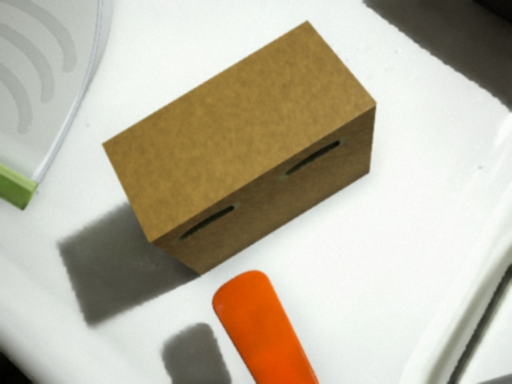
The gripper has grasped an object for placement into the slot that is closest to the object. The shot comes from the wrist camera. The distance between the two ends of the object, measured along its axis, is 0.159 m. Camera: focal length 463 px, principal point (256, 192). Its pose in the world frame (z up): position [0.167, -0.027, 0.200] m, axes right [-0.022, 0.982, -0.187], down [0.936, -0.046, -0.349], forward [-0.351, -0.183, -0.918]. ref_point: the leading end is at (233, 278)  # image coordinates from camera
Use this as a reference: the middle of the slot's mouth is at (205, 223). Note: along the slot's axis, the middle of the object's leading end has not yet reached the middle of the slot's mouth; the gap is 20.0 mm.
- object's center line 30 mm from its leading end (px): (273, 354)
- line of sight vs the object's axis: 75°
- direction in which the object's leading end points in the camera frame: [-0.47, -0.79, 0.39]
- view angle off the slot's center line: 67°
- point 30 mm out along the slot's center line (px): (245, 295)
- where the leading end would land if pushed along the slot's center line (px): (208, 233)

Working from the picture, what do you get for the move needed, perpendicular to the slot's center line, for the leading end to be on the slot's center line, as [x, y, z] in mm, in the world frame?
[-1.1, 1.8, 10.3]

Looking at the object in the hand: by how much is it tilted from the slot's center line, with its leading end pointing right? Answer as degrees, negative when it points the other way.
1

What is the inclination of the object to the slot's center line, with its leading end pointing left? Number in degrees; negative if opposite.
-1

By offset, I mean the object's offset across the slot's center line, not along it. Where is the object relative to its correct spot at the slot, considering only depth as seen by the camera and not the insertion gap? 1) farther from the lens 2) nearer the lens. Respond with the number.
1

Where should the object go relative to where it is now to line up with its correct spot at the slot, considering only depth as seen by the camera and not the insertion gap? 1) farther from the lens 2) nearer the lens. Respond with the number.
2

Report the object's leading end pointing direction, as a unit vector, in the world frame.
[-0.87, -0.50, 0.00]

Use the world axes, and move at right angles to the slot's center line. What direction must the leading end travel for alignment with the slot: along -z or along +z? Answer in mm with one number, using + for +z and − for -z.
10.3

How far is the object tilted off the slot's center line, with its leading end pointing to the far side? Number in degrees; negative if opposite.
0
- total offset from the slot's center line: 10.6 mm
